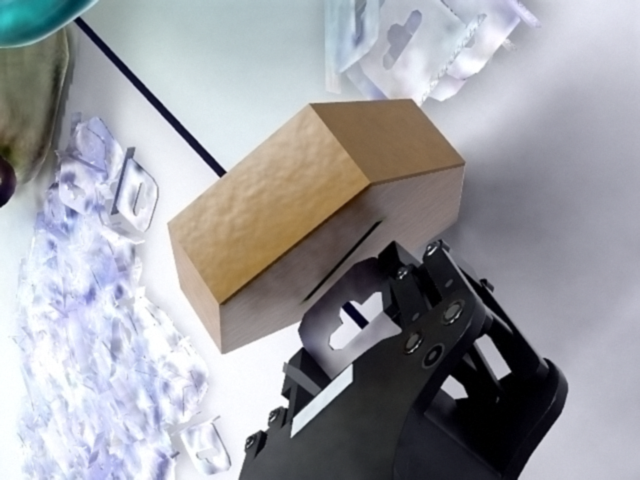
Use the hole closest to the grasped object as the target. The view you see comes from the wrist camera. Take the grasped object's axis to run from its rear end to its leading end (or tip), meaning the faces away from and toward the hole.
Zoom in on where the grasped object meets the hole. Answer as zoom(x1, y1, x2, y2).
zoom(210, 120, 440, 350)
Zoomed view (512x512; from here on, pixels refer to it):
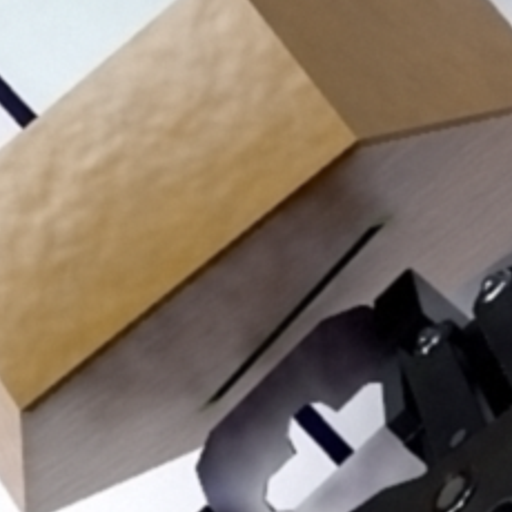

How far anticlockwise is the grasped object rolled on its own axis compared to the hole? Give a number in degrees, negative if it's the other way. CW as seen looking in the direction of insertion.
-20

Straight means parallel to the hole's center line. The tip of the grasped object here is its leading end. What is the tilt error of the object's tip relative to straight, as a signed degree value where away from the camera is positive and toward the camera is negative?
-3°

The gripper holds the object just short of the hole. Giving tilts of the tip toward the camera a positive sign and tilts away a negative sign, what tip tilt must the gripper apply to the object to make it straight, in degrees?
-3°

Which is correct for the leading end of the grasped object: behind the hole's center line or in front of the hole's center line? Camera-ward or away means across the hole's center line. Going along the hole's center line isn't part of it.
Behind

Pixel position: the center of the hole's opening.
(289, 319)

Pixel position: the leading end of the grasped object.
(266, 375)

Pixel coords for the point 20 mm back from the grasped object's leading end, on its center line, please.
(360, 482)

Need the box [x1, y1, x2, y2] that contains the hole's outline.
[204, 222, 385, 405]

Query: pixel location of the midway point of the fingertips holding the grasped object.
(323, 443)

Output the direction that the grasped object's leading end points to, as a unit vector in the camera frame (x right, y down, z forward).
[-0.65, -0.72, 0.23]

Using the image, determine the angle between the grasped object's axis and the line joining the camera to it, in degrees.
81°

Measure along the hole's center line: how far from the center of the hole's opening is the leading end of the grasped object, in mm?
2.9 mm

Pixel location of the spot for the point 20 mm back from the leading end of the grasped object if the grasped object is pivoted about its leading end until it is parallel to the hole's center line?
(348, 490)

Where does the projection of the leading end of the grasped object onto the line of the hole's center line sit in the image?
(301, 336)

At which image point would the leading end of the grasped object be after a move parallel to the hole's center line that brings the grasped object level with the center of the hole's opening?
(255, 360)

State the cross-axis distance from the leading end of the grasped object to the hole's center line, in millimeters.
10.6 mm
